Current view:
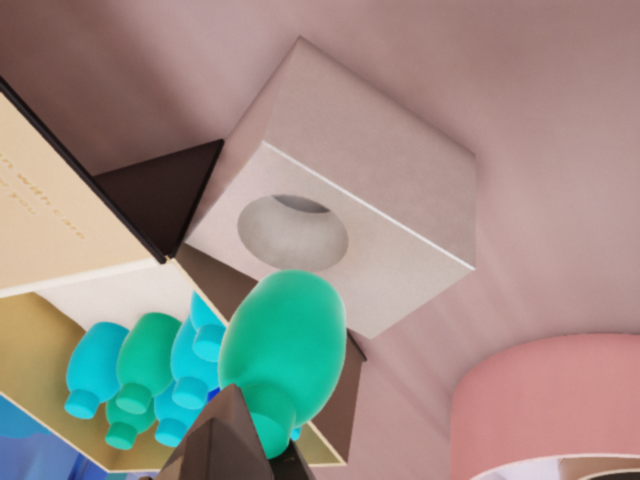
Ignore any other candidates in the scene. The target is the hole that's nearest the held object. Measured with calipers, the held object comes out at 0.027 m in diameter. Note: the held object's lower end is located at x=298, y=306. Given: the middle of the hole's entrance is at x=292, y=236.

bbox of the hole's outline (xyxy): [237, 194, 348, 273]
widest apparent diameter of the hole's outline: 113 px
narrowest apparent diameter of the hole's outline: 75 px
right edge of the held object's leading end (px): x=345, y=320
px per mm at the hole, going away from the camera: 2.5
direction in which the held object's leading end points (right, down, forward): [0.18, -0.51, 0.84]
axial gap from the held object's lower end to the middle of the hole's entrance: 23.4 mm
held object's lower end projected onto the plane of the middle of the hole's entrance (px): x=315, y=236
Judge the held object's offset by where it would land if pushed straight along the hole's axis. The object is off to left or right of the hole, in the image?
Right
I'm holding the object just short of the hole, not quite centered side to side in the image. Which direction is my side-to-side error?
Rightward.
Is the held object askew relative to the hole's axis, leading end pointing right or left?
right
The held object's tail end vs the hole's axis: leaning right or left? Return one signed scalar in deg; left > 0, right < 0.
4
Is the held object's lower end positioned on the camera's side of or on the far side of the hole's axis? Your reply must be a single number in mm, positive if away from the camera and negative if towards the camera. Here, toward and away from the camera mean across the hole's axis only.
-2.0
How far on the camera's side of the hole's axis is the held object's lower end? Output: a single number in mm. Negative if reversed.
2.0
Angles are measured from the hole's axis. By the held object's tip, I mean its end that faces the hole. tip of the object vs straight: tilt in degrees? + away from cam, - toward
+15°
